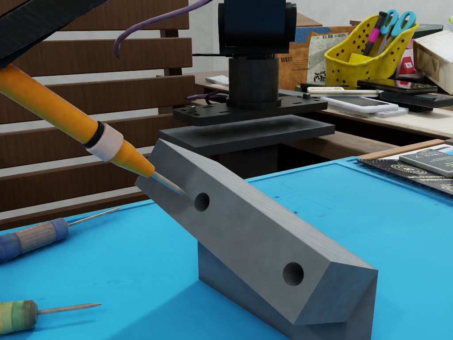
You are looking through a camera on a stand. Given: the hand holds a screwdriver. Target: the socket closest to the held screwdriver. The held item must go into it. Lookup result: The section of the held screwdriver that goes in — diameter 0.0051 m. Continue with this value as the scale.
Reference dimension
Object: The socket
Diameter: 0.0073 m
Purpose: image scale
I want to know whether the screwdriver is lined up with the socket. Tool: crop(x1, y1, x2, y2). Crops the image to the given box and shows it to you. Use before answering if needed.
crop(130, 150, 230, 250)
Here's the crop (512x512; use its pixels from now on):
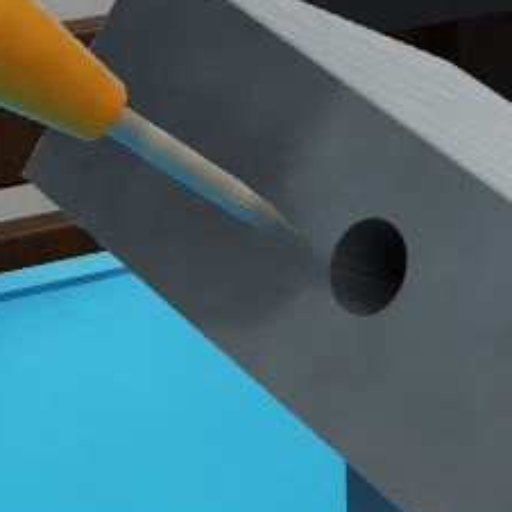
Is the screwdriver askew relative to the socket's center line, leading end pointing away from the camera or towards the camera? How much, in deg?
12° towards
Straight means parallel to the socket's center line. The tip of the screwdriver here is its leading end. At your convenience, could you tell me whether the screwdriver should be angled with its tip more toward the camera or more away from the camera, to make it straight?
Away
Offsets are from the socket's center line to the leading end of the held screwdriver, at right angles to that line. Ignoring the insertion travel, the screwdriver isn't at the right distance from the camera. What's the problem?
It's too far from the camera.
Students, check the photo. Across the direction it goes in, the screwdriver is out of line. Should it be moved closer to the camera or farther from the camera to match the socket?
Closer
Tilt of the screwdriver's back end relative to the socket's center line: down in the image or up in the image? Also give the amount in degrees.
14° up
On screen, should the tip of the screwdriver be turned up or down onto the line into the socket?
up
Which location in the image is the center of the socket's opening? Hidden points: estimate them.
(367,266)
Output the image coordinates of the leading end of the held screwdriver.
(294,235)
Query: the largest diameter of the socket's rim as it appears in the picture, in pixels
100
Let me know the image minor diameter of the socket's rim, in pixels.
75
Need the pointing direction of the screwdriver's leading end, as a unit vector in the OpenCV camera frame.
[0.65, 0.49, 0.58]
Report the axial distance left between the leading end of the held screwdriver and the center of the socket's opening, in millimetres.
6.8
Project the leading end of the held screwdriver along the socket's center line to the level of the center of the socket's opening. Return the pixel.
(354,253)
